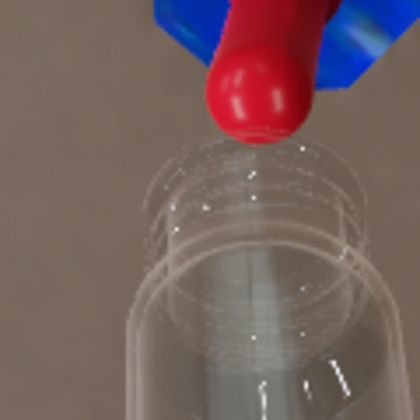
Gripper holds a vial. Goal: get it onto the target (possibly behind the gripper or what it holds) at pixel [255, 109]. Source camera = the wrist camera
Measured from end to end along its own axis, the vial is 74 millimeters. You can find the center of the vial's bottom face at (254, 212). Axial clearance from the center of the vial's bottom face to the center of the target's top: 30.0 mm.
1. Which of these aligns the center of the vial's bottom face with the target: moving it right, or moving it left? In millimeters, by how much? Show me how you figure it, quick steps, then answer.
Leading end at (254, 212), target at (255, 109)
Gap along the axis ≈ 30.0 mm
Pushed straight on, it lands at (279, 95)
Its miss has a component of 20.8 px right
Scale that way ≈ 8.7 px/mm
Offset = 20.8 / 8.7 = 2.4 mm
So: 2.4 mm left
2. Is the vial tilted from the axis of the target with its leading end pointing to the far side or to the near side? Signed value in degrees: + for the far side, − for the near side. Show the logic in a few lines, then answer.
Leading end at (254, 212)
20 mm back along its center line: (263, 344)
If it were straight, that would be at (233, 304)
The difference has a component of 35.7 px to the far side
At about 9.0 px/mm, that's 35.7 / 9.0 = 4.0 mm
Its rear end leans asin(4.0 / 20) = 12° that way, so its leading end points to the near side
So: -12
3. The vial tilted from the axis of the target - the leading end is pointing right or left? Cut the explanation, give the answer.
Left
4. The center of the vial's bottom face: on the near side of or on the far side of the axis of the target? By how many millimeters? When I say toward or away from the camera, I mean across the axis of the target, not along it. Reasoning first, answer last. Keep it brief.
Leading end at (254, 212), target at (255, 109)
Gap along the axis ≈ 30.0 mm
Pushed straight on, it lands at (279, 95)
Its miss has a component of 18.8 px to the near side
Scale that way ≈ 7.87 px/mm
Offset = 18.8 / 7.87 = 2.4 mm
So: 2.4 mm to the near side
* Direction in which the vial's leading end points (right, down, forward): [0.03, -0.59, 0.80]
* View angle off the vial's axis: 40 degrees
